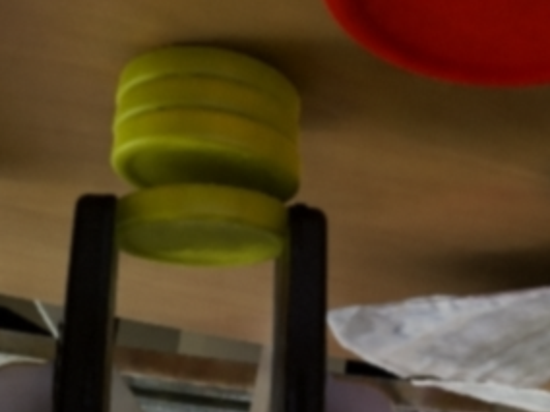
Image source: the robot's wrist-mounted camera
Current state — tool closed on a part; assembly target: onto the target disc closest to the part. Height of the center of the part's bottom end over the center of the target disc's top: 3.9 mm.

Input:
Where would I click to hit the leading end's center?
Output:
[201, 213]
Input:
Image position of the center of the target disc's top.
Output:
[204, 180]
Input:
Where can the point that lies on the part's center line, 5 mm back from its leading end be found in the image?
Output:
[200, 241]
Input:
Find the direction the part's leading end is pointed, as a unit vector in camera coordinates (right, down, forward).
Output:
[0.03, -0.96, 0.27]
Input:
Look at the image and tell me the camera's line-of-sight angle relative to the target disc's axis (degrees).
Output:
69°
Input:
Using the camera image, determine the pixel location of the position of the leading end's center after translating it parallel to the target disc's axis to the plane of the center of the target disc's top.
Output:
[204, 192]
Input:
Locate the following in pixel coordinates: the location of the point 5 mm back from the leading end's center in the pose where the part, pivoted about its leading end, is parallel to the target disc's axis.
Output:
[196, 241]
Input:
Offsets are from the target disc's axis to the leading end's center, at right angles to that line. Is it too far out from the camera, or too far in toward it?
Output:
Too far out from the camera, 5.7 mm.
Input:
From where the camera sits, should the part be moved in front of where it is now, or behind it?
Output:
in front
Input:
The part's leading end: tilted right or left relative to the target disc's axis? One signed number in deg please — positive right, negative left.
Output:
-7
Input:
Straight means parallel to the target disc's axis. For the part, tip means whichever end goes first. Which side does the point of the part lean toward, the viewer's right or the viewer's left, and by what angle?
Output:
The viewer's left, 7°
